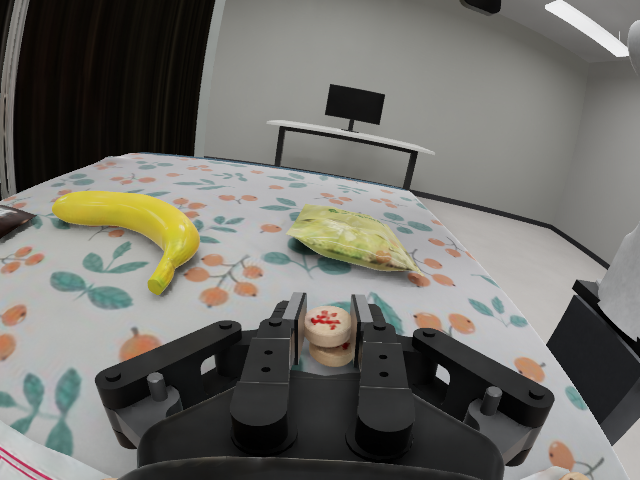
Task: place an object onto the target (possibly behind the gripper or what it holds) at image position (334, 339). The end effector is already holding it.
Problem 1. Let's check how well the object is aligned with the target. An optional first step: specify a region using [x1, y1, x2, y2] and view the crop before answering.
[260, 280, 370, 390]
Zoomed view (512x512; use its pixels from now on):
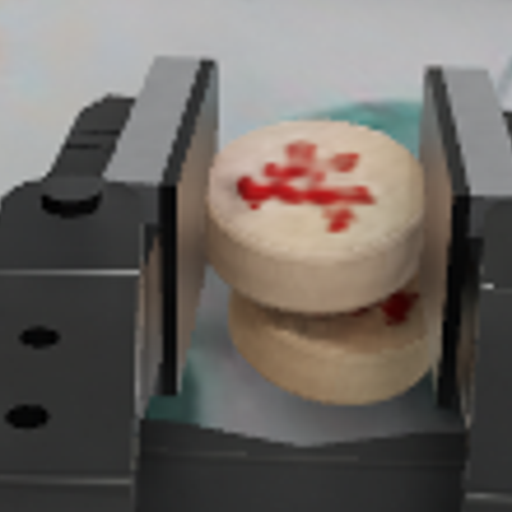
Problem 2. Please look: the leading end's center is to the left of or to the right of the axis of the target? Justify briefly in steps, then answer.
Leading end at [314, 246], target at [345, 276]
Gap along the axis ≈ 4.1 mm
Pushed straight on, it lands at [308, 272]
Its miss has a component of 37.3 px to the left
Scale that way ≈ 8.84 px/mm
Offset = 37.3 / 8.84 = 4.2 mm
=> left
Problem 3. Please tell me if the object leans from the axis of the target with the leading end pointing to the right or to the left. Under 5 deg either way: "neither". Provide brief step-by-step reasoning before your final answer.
Leading end at [314, 246]
10 mm back along its center line: [316, 175]
If it were straight, that would be at [330, 176]
The difference has a component of 13.8 px to the left
At about 9.31 px/mm, that's 13.8 / 9.31 = 1.5 mm
Its rear end leans asin(1.5 / 10) = 9° that way, so its leading end points to the right
=> right
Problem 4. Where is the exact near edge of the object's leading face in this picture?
[295, 319]
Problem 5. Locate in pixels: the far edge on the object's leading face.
[331, 180]
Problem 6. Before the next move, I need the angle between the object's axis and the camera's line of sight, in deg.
50
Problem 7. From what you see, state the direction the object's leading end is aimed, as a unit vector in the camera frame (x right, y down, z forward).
[-0.01, 0.92, 0.39]
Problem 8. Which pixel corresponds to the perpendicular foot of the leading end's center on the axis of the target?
[352, 249]
